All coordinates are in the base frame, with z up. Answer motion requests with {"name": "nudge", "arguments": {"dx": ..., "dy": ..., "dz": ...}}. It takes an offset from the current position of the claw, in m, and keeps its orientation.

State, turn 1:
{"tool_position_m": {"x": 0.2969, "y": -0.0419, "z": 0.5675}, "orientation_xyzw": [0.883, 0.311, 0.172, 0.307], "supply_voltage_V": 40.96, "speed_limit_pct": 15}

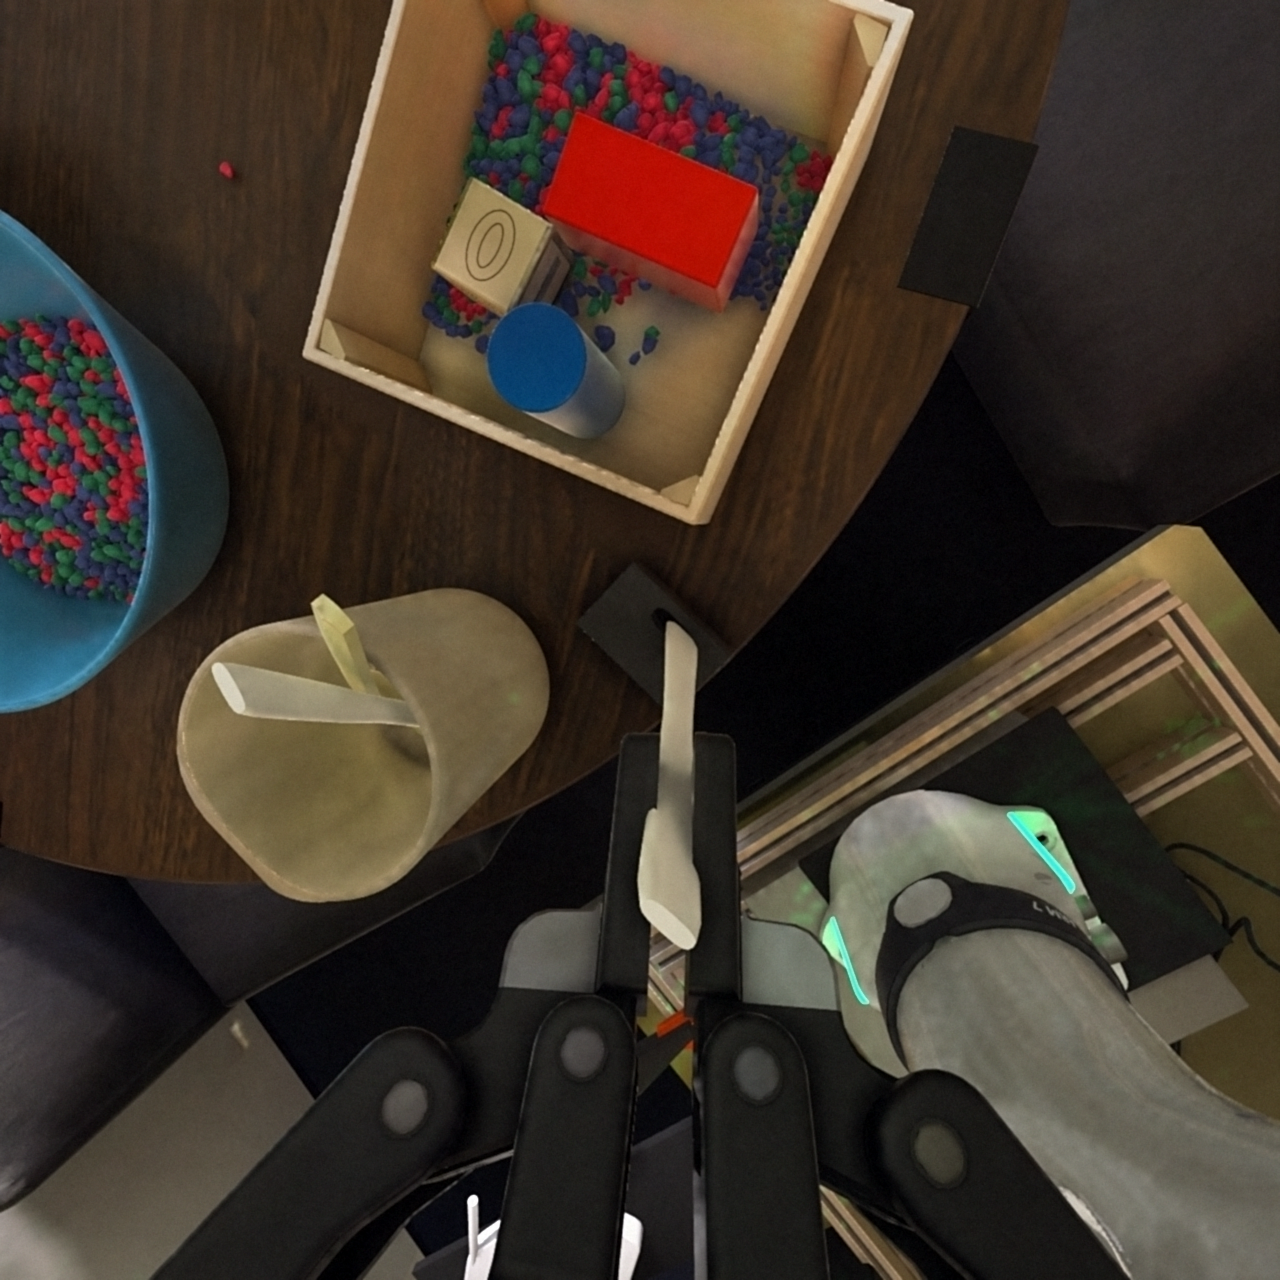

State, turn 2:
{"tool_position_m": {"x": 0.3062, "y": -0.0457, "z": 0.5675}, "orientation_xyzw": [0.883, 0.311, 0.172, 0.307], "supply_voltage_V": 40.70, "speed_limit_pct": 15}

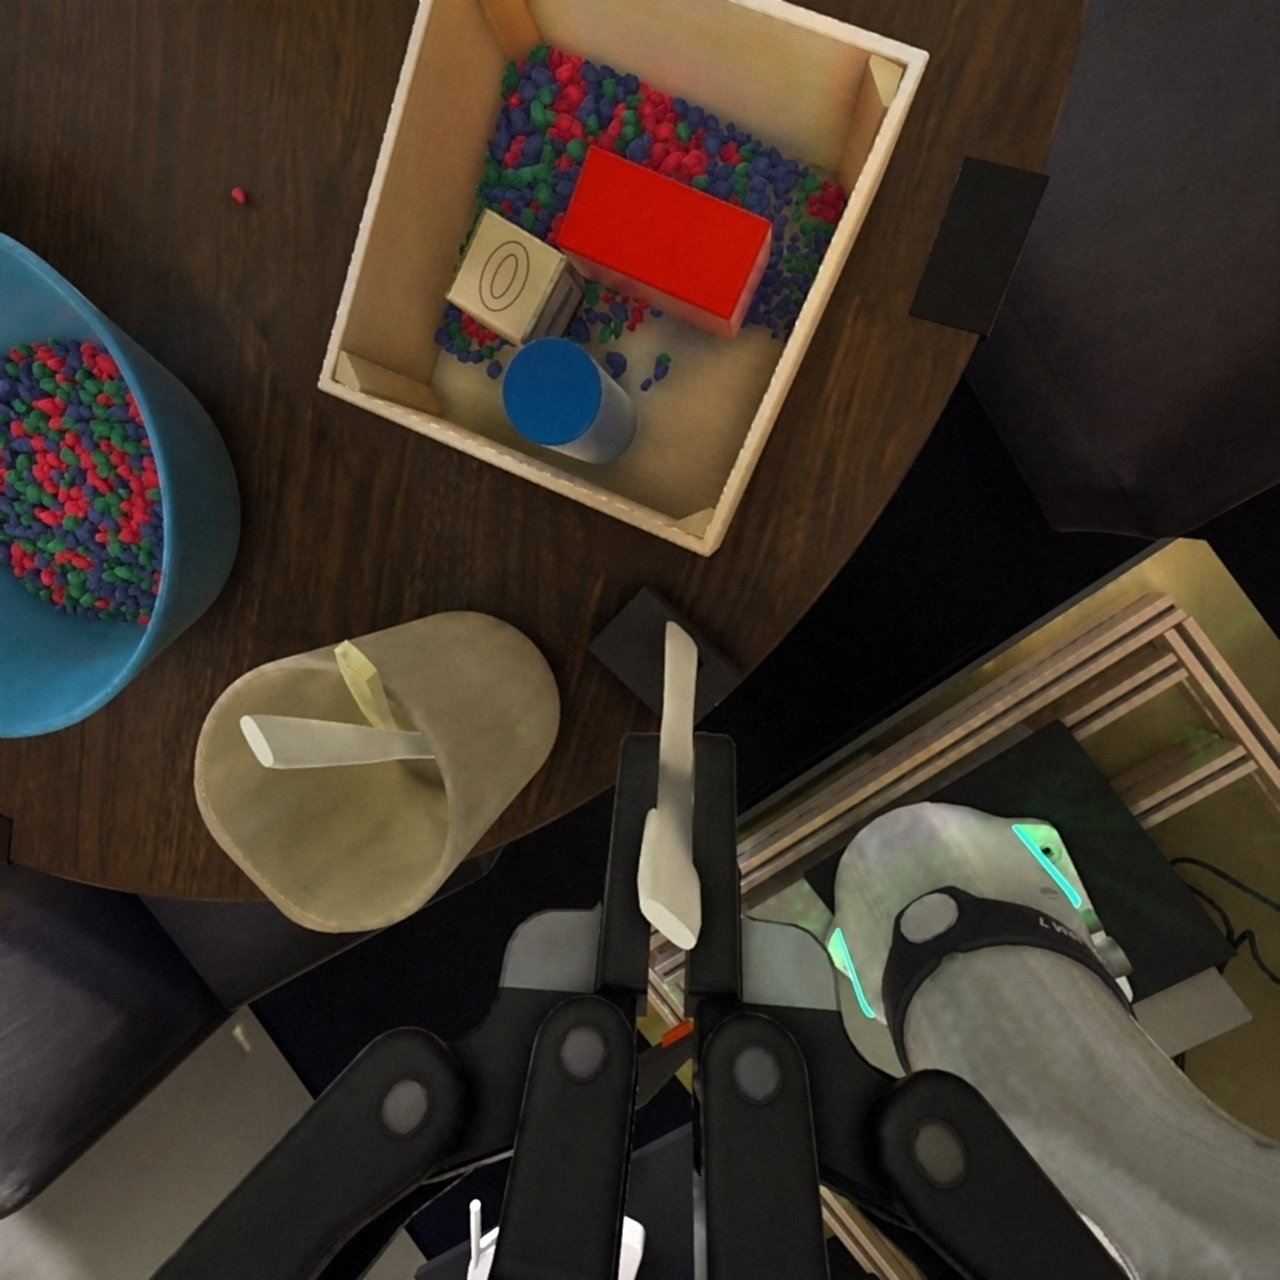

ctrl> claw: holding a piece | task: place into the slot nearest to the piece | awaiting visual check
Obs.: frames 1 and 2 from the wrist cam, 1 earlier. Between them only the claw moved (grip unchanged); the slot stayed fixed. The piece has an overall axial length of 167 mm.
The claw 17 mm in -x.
{"name": "nudge", "arguments": {"dx": -0.0170, "dy": 0.0000, "dz": 0.0000}}
